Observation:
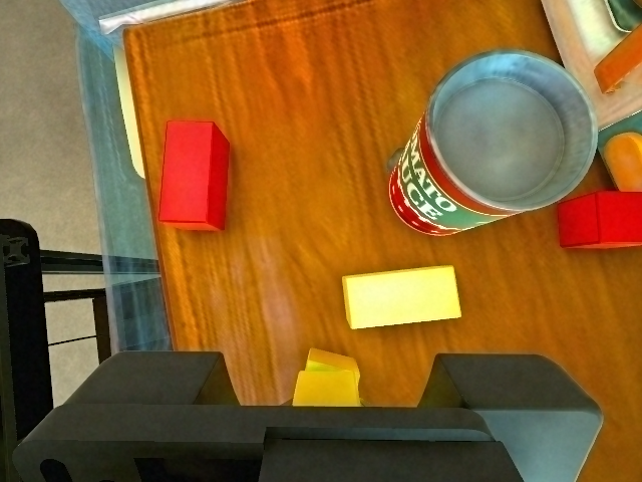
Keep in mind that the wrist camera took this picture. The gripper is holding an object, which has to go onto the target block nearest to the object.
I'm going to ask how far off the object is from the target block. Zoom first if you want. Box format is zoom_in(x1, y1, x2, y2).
zoom_in(270, 330, 390, 450)
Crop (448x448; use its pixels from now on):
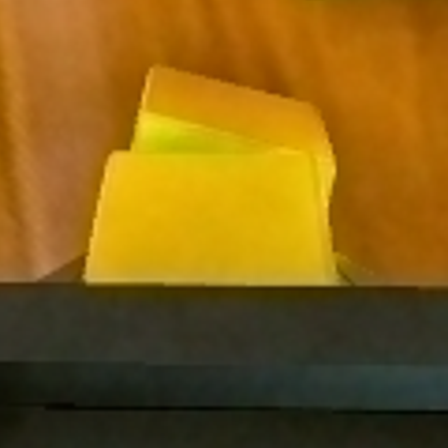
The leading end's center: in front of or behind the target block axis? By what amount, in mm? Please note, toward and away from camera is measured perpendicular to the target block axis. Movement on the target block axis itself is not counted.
in front, 0.2 mm
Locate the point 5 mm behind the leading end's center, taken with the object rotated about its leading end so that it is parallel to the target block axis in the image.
(214, 268)
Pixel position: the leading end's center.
(214, 253)
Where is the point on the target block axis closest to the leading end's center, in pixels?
(215, 255)
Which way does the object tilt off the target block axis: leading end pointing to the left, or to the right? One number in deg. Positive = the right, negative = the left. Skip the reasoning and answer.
0
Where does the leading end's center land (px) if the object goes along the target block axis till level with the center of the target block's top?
(214, 238)
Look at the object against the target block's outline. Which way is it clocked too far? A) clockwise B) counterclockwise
B
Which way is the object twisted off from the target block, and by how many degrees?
Counterclockwise, 14°
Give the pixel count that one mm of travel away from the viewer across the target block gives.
7.4
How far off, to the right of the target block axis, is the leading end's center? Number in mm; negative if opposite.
-0.2
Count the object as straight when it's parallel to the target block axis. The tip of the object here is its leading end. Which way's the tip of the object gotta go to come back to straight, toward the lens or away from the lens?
Away
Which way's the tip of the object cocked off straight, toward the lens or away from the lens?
Toward
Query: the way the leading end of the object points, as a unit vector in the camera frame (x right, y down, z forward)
[0.02, -0.11, 0.99]
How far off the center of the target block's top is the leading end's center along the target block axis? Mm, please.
5.1 mm
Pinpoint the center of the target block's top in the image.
(215, 240)
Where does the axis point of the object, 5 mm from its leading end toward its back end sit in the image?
(214, 277)
